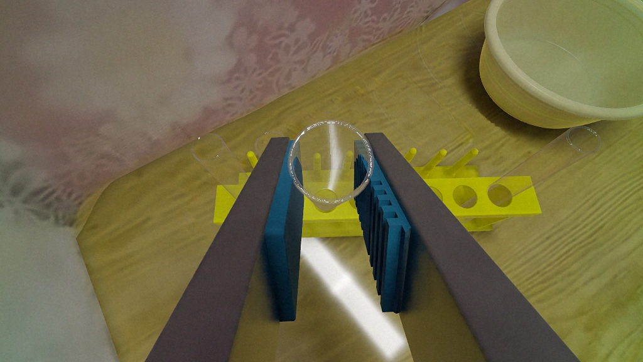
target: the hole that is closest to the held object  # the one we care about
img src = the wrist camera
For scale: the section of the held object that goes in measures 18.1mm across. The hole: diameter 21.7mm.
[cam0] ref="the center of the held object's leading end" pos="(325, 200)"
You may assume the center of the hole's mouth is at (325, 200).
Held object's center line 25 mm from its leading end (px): (325, 198)
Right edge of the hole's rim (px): (337, 202)
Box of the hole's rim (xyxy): [313, 189, 337, 212]
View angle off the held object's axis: 3°
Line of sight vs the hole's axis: 16°
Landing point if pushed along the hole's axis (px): (325, 203)
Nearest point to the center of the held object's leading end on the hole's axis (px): (325, 197)

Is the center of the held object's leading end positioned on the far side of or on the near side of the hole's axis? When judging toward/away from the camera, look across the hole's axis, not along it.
Near side

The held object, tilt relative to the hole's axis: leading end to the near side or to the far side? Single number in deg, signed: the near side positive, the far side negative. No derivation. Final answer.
-14

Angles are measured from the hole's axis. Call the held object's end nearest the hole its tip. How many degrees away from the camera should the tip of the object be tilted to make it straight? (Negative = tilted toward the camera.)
-14°
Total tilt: 14°
